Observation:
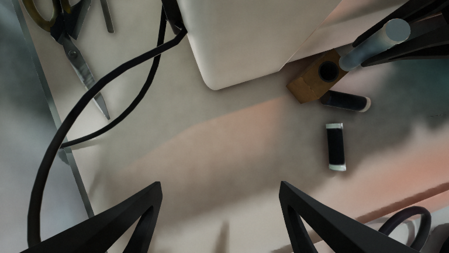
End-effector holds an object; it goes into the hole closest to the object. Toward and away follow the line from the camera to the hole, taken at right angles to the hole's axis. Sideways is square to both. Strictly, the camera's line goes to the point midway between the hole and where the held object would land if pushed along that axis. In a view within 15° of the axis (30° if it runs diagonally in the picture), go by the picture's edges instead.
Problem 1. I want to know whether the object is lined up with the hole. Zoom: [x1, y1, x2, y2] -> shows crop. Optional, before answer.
[280, 0, 430, 150]
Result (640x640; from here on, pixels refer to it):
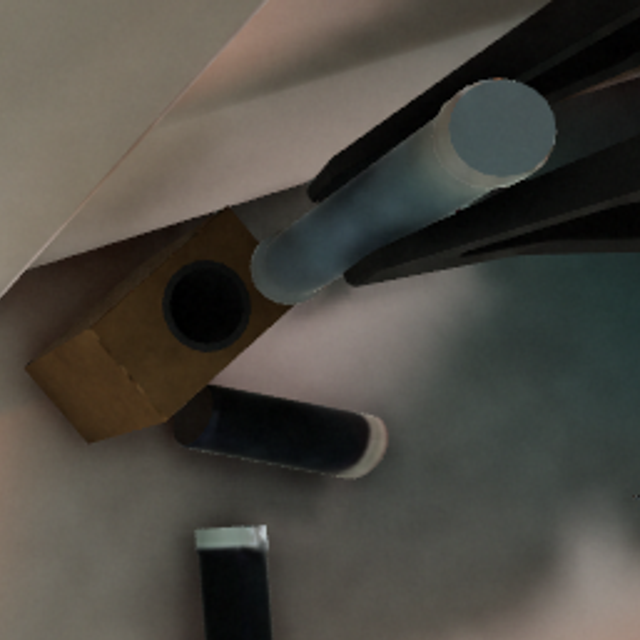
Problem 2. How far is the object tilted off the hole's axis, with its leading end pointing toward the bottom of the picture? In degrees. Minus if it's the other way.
5.3
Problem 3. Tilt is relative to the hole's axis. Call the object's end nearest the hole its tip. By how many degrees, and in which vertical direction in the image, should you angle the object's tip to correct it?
5.3° up
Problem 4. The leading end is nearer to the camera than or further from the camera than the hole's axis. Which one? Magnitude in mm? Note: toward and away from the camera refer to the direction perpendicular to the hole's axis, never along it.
further, 3.1 mm
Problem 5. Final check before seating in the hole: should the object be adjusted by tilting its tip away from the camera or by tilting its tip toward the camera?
It should be adjusted by tilting its tip 5.5° toward the camera.
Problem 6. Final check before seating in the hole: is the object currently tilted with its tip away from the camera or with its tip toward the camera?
It is tilted with its tip 5.5° away from the camera.
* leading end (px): (287, 268)
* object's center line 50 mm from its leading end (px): (500, 129)
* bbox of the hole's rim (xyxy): [170, 268, 242, 343]
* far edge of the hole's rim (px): (239, 289)
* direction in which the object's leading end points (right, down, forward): [0.07, 0.05, 1.00]
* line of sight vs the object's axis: 37.4°
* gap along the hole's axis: 22.5 mm
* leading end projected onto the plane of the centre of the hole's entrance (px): (218, 303)
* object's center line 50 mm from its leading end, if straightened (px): (542, 141)
